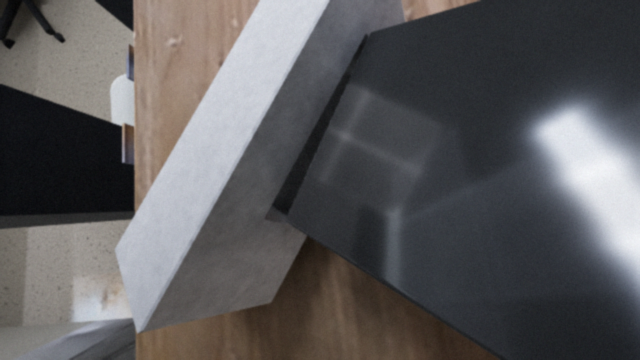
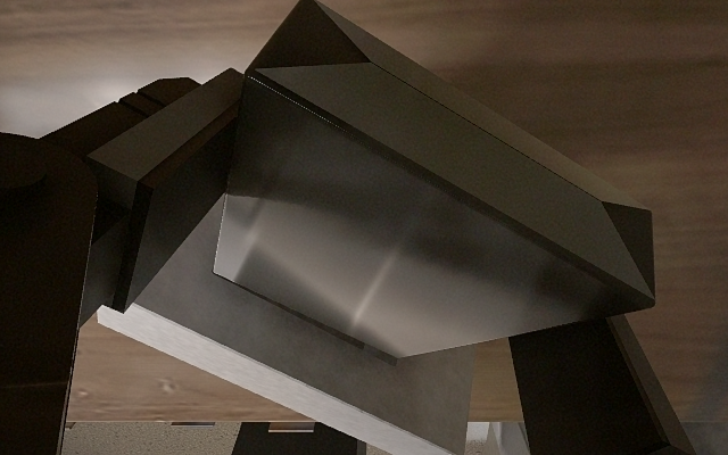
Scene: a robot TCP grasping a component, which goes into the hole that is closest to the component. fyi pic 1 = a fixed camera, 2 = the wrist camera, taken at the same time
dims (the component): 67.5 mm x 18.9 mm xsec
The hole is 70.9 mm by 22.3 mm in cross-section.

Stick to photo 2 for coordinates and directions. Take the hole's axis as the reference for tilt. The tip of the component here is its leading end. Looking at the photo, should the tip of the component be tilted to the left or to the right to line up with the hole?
To the left.
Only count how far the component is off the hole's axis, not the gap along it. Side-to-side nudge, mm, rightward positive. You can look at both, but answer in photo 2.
2.3 mm
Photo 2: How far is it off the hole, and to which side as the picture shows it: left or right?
2.3 mm to the left
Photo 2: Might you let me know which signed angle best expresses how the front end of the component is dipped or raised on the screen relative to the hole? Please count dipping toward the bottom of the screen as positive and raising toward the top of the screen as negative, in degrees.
-6°
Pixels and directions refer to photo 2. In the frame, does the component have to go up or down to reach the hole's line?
It has to go up in the frame.
